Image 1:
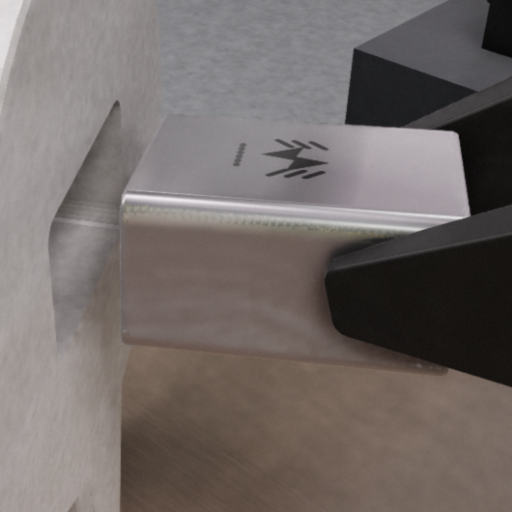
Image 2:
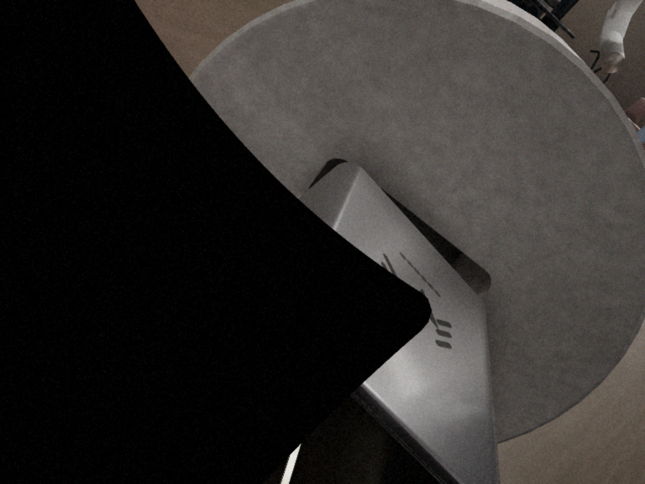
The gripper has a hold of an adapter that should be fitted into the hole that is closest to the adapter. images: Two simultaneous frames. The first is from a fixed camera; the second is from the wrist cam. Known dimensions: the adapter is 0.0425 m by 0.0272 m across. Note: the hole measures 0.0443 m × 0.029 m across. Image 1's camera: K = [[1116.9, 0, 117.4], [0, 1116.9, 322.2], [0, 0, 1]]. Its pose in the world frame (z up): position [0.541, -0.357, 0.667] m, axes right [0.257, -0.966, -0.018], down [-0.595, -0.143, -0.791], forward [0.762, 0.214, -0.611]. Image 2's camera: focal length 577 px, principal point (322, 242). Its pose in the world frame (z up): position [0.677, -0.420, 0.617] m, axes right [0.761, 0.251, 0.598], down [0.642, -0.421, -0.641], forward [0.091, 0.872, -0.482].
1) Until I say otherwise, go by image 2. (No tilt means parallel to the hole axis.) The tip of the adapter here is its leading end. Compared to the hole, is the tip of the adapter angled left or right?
Left.
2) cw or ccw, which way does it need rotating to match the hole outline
ccw
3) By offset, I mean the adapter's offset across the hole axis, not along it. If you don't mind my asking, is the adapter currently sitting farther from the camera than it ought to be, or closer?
closer
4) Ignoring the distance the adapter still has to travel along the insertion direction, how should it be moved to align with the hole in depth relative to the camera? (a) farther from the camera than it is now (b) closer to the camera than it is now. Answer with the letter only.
a
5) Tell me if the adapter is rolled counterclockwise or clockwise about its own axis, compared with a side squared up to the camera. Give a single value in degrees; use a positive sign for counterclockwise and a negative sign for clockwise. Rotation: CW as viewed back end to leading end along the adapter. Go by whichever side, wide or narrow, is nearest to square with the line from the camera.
-36.0
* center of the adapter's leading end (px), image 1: (143, 222)
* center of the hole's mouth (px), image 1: (90, 226)
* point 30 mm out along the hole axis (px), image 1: (258, 247)
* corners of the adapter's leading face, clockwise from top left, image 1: (165, 107), (163, 242), (118, 352), (116, 197)
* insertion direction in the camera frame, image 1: [-0.97, -0.14, 0.21]
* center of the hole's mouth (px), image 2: (375, 262)
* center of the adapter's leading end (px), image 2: (371, 271)
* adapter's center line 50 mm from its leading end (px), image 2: (323, 461)
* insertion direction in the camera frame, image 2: [0.25, -0.42, 0.87]
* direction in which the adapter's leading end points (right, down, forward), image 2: [0.20, -0.44, 0.88]
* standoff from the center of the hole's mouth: 10.0 mm
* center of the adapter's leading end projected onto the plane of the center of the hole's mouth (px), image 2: (379, 249)
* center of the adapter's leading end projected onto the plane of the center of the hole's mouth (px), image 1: (87, 215)
